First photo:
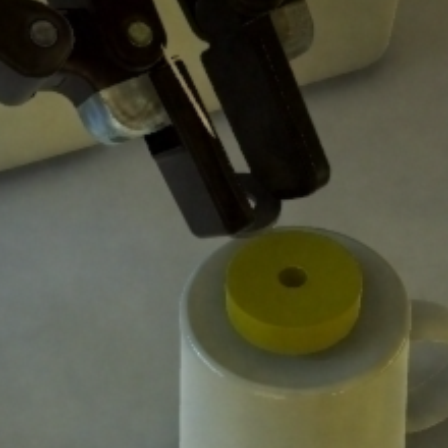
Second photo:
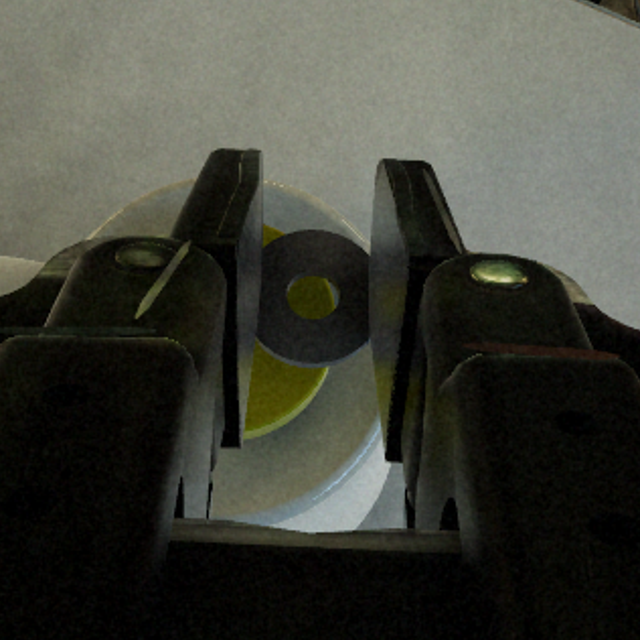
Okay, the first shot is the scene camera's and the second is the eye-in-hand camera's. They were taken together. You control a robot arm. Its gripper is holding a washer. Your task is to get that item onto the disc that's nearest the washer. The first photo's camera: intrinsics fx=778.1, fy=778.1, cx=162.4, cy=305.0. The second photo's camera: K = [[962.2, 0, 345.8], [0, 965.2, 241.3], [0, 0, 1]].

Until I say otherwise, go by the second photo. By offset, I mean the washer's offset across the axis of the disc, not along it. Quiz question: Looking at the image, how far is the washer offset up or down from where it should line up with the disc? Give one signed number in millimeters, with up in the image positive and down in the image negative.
-4.0 mm

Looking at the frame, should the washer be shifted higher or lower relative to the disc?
Higher

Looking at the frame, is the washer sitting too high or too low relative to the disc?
Too low

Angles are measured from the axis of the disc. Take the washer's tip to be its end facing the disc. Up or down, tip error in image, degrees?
Down 7°

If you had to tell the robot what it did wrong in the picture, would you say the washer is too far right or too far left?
I'd say it's too far right.

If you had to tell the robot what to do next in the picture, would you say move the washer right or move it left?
I'd say move it left.
